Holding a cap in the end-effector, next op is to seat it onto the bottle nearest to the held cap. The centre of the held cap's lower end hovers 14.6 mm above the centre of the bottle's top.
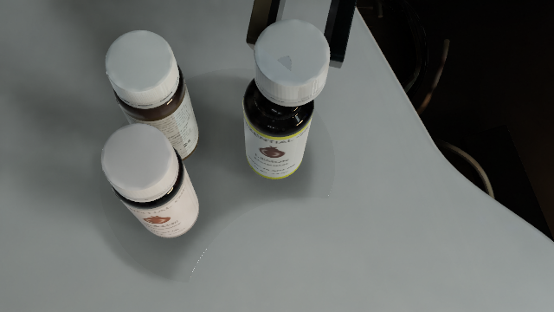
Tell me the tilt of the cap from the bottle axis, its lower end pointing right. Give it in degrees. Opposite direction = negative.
1
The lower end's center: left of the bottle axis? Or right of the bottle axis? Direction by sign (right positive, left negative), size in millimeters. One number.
3
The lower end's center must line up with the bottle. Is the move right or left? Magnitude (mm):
3 mm left
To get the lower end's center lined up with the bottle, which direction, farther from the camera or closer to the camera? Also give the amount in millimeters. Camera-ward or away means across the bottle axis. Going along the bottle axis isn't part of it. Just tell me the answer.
0 mm
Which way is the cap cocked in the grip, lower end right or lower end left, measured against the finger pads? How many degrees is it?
1° right
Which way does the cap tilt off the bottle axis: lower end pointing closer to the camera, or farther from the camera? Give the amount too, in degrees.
1° closer
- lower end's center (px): (290,73)
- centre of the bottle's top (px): (279,90)
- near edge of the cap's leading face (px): (287,106)
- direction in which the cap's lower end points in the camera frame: [-0.02, 0.31, 0.95]
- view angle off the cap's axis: 25°
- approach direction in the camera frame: [-0.03, 0.28, 0.96]
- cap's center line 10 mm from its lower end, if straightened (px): (292,58)
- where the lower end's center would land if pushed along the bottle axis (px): (288,91)
